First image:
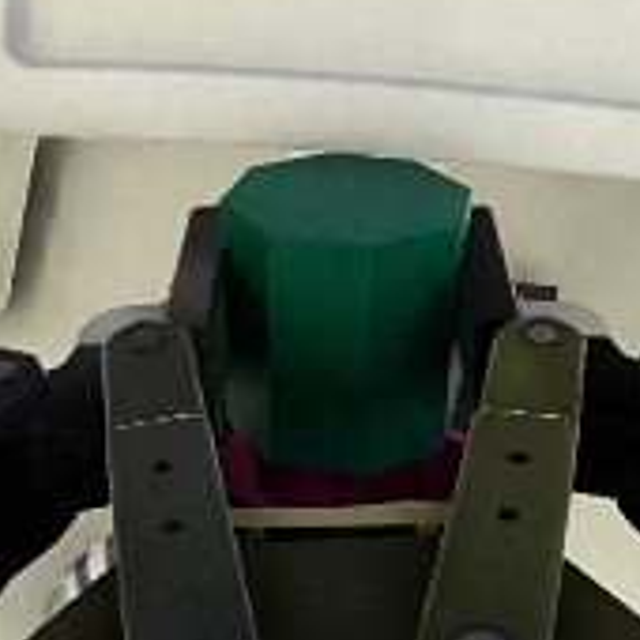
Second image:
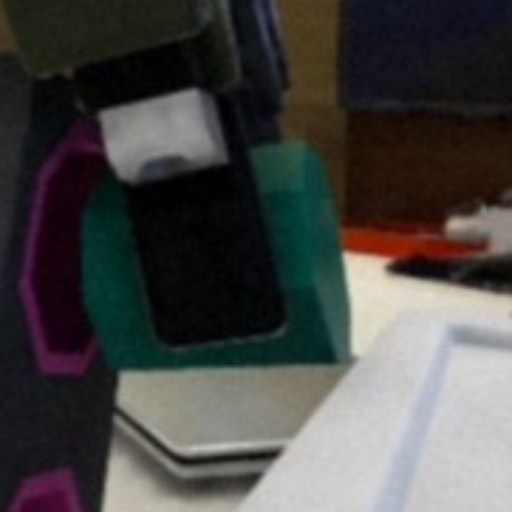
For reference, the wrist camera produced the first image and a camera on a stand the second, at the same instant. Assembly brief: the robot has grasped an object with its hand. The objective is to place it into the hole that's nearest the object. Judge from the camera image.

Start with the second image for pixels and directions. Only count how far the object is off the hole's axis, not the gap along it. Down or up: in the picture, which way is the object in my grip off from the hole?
down

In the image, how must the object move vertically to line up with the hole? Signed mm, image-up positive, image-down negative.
+3.6 mm

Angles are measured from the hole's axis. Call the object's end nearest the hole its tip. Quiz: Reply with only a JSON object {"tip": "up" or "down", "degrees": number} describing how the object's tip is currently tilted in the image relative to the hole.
{"tip": "down", "degrees": 11}

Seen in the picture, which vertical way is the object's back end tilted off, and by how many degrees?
Up, 11°

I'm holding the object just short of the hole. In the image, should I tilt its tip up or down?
Up

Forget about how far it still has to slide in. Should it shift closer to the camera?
Yes

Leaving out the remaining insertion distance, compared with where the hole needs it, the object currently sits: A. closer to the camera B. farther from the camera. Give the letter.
B

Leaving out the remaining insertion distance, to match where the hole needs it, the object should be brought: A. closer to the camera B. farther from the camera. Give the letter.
A
